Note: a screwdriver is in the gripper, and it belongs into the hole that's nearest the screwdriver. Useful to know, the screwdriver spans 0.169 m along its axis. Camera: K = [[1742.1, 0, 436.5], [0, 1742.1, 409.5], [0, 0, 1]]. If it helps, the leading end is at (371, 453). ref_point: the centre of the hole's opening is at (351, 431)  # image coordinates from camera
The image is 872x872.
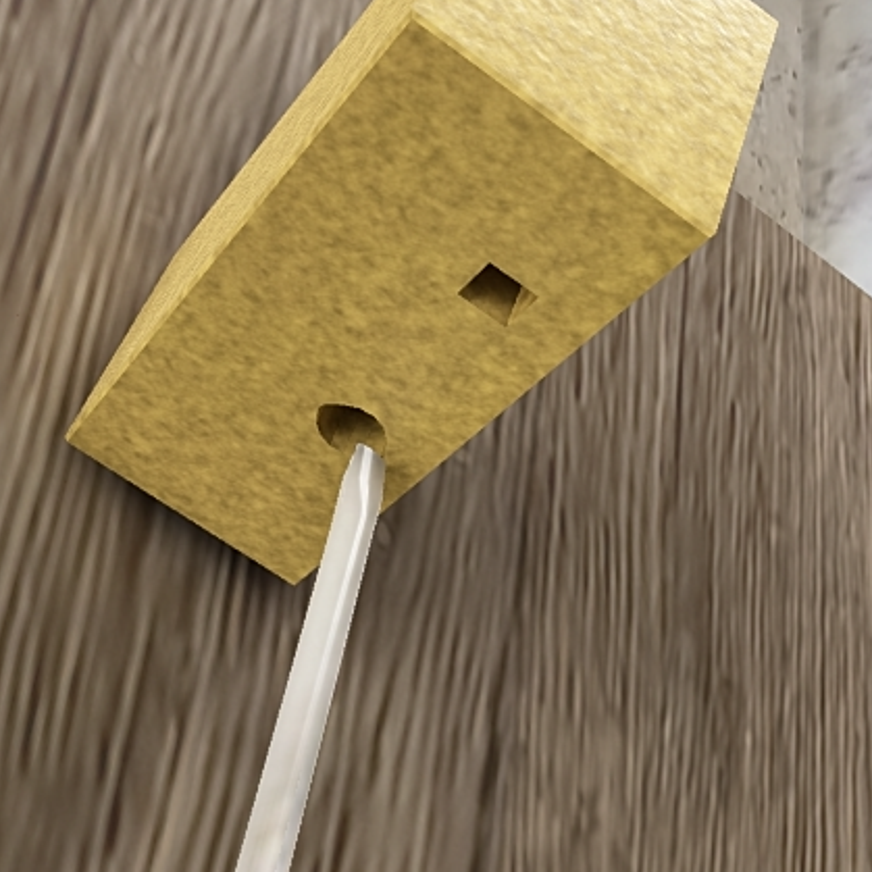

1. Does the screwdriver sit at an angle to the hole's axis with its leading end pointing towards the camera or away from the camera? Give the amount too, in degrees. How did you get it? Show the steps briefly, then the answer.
If it were straight, the screwdriver would be seen about 52° from end-on
It's seen about 42° from end-on
Its rear end leans 52 - 42 = 10° towards the camera, so its leading end points away from the camera
Final answer: Away, 10 deg
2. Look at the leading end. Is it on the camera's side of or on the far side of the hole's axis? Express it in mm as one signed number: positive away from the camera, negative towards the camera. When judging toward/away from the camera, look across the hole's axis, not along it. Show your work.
Leading end at (371, 453), hole at (351, 431)
Gap along the axis ≈ 0.8 mm
Pushed straight in, it lands at (373, 449)
Its miss has a component of 7.4 px away from the camera
Scale that way ≈ 4.93 px/mm
Offset = 7.4 / 4.93 = 1.5 mm
Final answer: 1.5
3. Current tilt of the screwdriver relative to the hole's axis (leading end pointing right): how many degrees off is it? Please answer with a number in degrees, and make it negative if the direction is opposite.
-6
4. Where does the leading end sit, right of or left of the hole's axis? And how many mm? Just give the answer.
Right, 3.5 mm
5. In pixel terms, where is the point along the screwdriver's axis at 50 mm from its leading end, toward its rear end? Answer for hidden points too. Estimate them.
(290, 763)
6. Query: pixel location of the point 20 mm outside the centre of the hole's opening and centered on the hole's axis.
(296, 552)
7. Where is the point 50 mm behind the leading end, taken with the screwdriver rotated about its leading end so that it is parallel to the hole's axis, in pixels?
(223, 789)
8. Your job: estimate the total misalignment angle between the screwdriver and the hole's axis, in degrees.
12 deg
